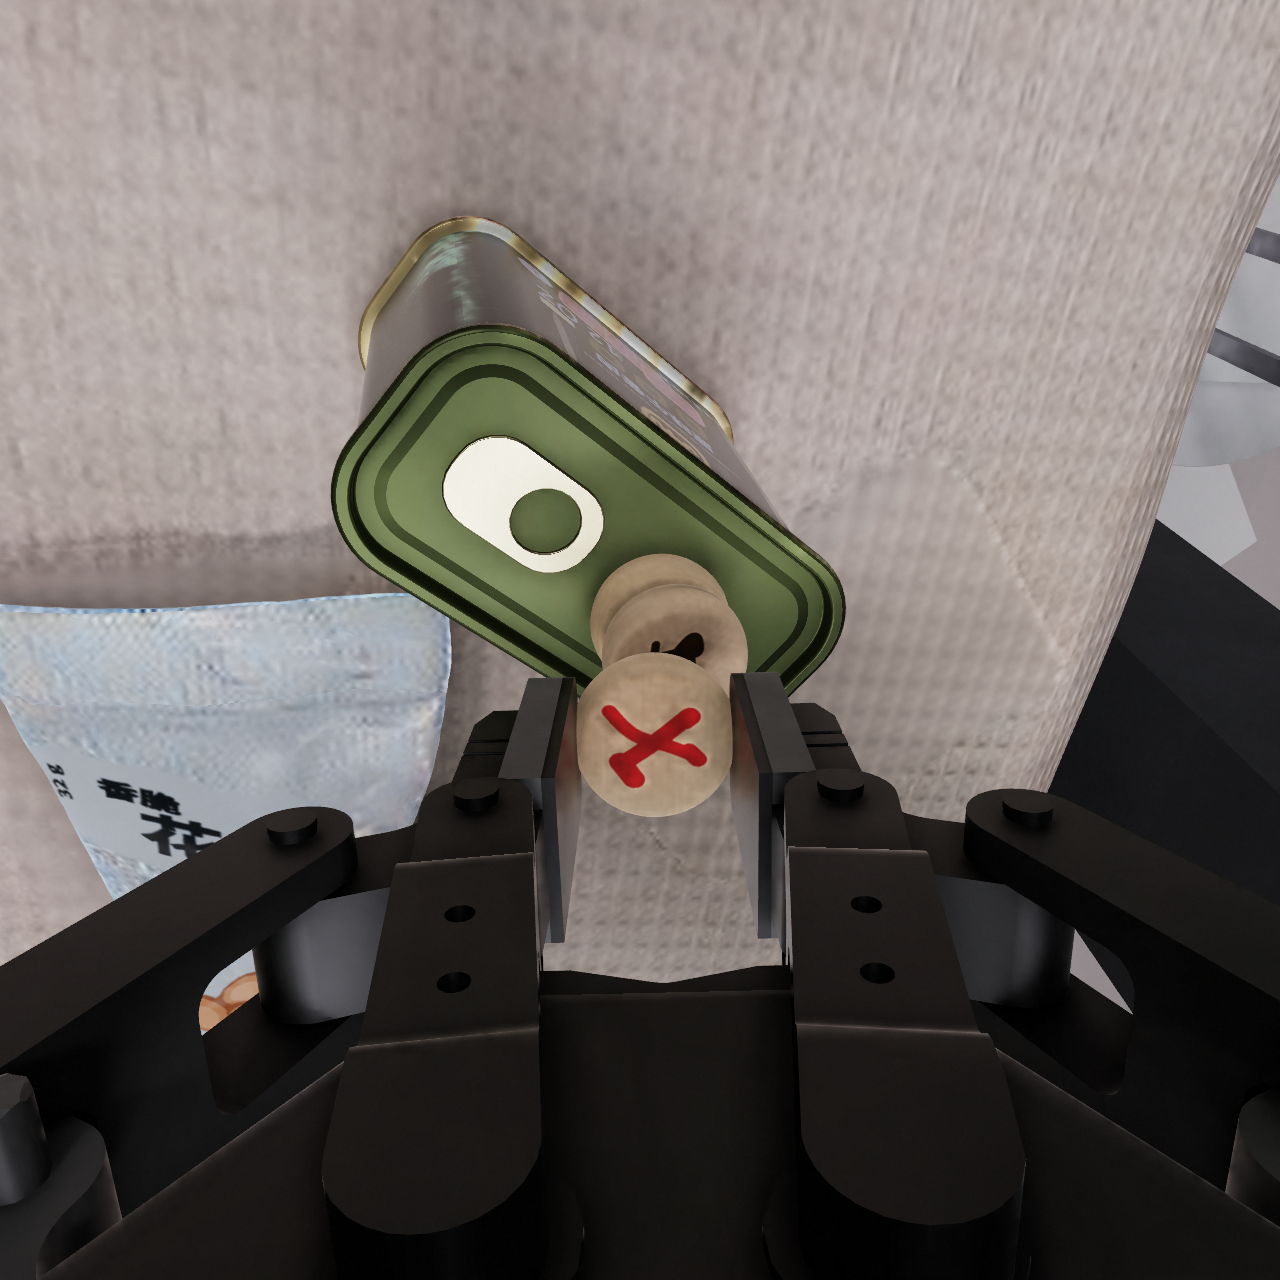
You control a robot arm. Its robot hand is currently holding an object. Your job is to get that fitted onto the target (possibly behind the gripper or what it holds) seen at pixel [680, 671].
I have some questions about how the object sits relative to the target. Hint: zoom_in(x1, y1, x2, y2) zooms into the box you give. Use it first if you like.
zoom_in(460, 510, 830, 880)
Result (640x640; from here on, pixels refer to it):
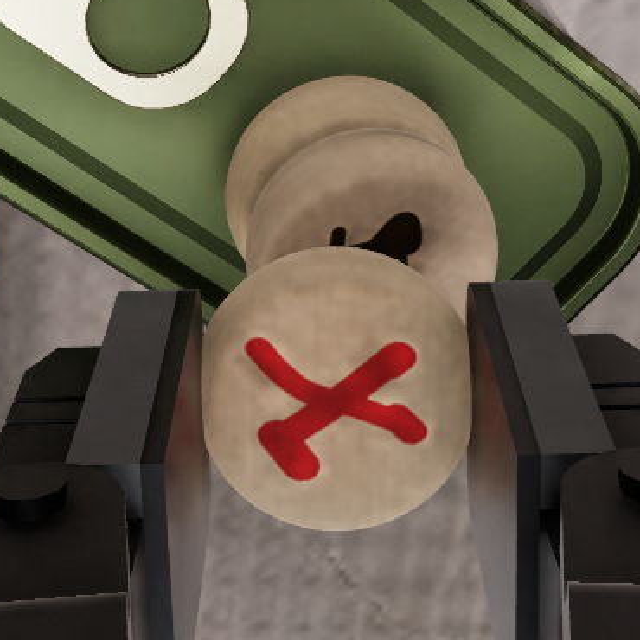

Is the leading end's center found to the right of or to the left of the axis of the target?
left

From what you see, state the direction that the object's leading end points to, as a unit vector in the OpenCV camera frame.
[0.00, -0.29, 0.96]

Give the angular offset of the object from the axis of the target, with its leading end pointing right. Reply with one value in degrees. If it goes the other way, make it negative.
+5

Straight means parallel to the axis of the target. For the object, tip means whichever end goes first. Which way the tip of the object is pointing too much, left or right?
It points too much to the right.

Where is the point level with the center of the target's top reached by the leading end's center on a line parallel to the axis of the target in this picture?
(311, 287)

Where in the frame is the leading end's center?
(335, 367)

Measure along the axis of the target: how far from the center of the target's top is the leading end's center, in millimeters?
13.0 mm

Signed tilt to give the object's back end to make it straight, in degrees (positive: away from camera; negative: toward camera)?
+17°

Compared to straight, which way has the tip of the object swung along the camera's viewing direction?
Away from the camera

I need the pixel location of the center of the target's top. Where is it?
(381, 280)

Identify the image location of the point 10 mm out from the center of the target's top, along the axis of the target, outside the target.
(403, 339)
